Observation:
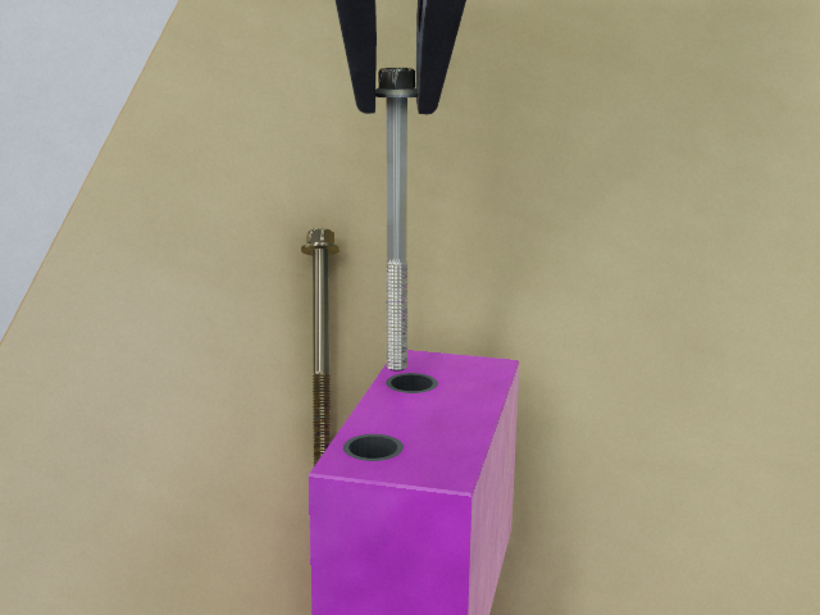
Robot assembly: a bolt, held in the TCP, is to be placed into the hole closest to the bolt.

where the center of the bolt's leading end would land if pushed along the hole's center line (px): [396, 385]

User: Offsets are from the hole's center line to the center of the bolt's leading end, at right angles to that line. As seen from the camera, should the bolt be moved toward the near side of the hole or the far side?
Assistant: far

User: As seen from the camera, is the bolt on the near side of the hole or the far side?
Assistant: near
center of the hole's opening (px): [411, 382]

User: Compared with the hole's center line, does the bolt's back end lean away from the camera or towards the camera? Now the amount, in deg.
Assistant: away, 1°

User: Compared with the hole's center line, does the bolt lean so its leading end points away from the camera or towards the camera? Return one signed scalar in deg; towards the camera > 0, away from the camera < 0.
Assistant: 1
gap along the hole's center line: 3.9 mm
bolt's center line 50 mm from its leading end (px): [396, 138]
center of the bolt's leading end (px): [396, 368]
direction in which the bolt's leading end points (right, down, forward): [0.00, 0.96, 0.30]
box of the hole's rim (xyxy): [390, 374, 433, 391]
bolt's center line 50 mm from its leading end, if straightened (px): [398, 139]
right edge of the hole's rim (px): [433, 383]
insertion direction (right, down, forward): [-0.01, 0.95, 0.32]
